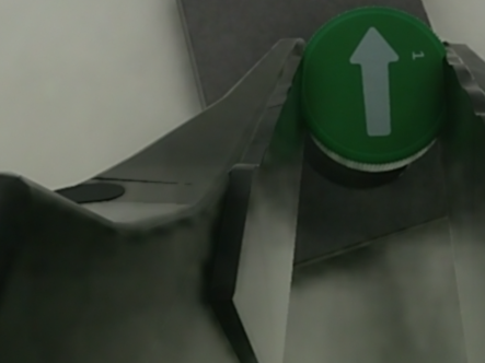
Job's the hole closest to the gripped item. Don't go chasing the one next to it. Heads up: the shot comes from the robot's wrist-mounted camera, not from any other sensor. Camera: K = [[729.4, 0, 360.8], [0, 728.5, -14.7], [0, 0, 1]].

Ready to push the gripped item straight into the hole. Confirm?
No. Swing the gripped item's top 10.7 degrees to the right and 6.7 degrees toward the top of the picture, pivoting on its bottom. Move the gripped item 2.7 mm to the right and 2.5 mm toward the top of the picture. Then slide it straight in.
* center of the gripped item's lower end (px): (374, 93)
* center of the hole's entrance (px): (359, 120)
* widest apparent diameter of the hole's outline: 135 px
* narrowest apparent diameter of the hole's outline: 128 px
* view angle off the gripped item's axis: 10.3 degrees
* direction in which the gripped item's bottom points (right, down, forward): [-0.01, 0.32, 0.95]
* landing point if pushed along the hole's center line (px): (348, 130)
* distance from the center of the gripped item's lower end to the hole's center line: 3.6 mm
